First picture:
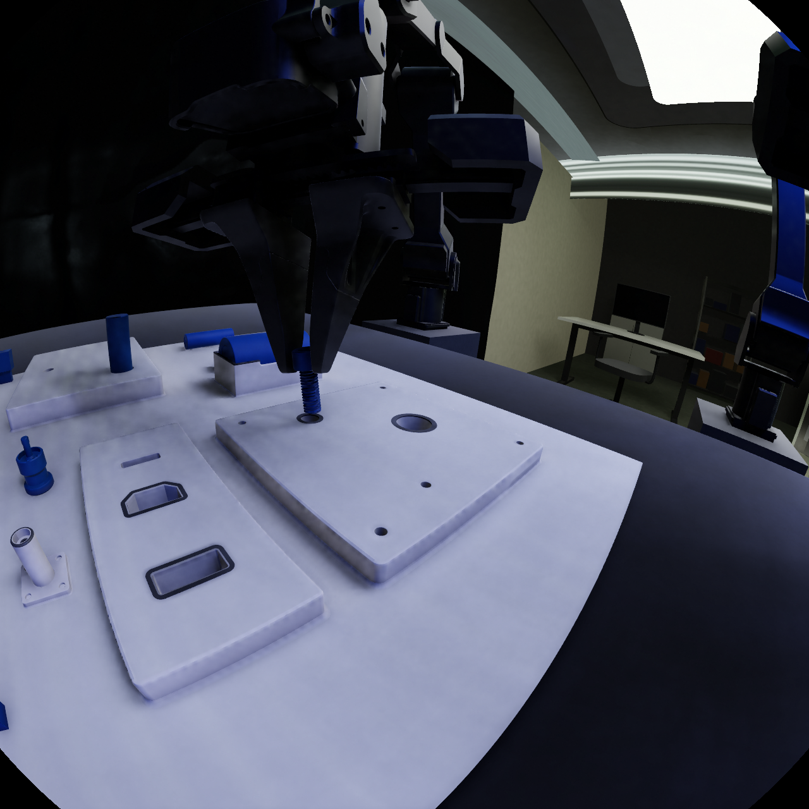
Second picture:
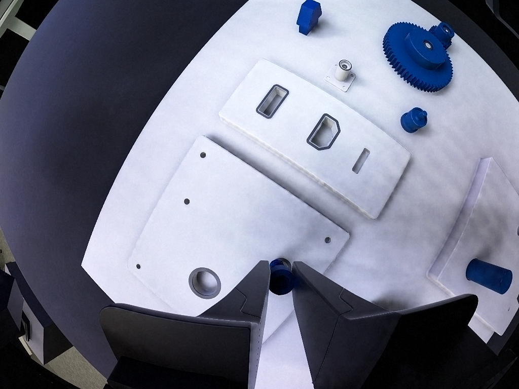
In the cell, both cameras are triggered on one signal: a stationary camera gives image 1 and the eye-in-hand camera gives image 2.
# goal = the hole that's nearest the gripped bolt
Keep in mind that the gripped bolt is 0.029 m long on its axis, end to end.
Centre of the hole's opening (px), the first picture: x=309, y=418
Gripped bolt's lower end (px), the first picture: x=312, y=410
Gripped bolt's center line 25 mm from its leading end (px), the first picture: x=306, y=357
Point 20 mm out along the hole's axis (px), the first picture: x=310, y=376
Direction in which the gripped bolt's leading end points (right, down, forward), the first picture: [0.02, 0.93, 0.37]
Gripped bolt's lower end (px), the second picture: x=276, y=266
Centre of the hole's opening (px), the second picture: x=280, y=268
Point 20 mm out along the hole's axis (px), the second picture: x=280, y=280
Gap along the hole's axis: 5.1 mm
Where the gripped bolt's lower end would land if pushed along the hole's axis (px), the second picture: x=276, y=263
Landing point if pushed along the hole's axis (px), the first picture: x=312, y=421
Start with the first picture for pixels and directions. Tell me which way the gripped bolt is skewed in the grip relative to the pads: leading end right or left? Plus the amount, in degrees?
Left, 1 degree
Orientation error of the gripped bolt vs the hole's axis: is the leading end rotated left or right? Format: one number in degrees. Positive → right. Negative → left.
7
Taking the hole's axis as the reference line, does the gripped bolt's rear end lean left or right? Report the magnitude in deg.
Left, 7 degrees
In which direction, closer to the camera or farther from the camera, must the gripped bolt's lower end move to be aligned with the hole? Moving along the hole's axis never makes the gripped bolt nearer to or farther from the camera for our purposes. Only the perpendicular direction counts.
Farther
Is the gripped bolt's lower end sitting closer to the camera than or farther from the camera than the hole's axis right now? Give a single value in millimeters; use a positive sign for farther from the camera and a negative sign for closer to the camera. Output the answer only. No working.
-3.5
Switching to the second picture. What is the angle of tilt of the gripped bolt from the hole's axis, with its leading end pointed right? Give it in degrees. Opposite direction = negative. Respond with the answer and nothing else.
-7
